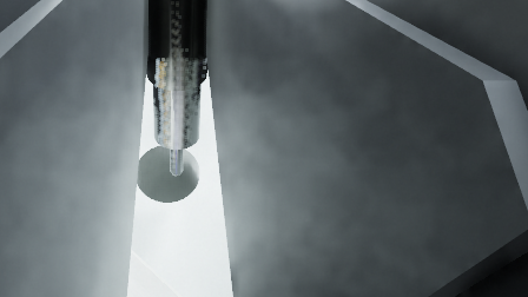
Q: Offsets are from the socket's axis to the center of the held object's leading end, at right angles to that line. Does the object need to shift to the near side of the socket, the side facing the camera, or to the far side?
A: far
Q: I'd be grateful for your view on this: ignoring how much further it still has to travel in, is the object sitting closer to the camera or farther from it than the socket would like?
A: closer
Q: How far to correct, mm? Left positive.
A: 1.7 mm
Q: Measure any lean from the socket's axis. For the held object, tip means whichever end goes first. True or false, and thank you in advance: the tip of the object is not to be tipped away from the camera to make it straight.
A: False
